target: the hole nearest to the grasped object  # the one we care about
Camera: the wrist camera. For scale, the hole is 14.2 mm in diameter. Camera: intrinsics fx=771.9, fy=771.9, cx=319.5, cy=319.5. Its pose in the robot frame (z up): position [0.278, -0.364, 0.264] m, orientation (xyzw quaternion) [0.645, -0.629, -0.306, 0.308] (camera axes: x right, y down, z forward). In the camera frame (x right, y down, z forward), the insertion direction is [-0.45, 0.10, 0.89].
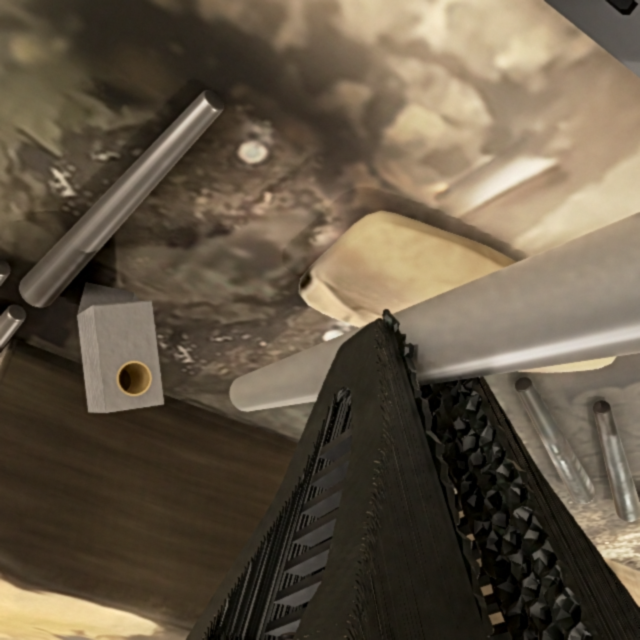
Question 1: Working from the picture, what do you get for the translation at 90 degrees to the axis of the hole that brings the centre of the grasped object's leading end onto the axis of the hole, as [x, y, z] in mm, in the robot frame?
[4.5, -0.9, -8.2]
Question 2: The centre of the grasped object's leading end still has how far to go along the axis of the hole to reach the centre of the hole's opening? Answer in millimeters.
Can't tell exactly from nearly end-on: roughly 122 to 159 mm. A side view would settle it.
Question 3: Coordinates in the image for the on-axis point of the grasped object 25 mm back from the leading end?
(280, 384)
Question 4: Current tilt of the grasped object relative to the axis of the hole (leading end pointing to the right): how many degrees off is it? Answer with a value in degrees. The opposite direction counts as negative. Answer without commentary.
-0.5
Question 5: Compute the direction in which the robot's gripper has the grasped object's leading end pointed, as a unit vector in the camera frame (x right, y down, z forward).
[-0.46, 0.19, 0.87]
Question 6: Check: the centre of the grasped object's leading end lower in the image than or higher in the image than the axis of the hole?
lower
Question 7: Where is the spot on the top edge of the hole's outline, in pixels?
(134, 362)
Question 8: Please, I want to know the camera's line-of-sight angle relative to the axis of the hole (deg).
13.4
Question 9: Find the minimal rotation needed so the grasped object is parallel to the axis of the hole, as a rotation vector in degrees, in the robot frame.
[-2, -4, -1]
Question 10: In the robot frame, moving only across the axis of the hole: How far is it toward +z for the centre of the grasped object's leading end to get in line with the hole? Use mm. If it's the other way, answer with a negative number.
-8.2
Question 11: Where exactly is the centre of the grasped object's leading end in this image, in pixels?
(244, 393)
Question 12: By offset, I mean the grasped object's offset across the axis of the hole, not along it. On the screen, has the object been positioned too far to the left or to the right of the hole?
It has been positioned too far to the left.
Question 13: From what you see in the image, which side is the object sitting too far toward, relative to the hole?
The left
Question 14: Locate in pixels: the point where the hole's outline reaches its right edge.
(149, 378)
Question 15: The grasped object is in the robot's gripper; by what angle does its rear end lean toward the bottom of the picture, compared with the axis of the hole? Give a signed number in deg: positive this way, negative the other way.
-5.0
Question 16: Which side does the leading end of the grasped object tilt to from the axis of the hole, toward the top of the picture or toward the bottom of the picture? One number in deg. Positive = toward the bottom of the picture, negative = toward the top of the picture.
5.0
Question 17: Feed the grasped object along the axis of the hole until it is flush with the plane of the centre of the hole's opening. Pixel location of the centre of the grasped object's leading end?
(131, 398)
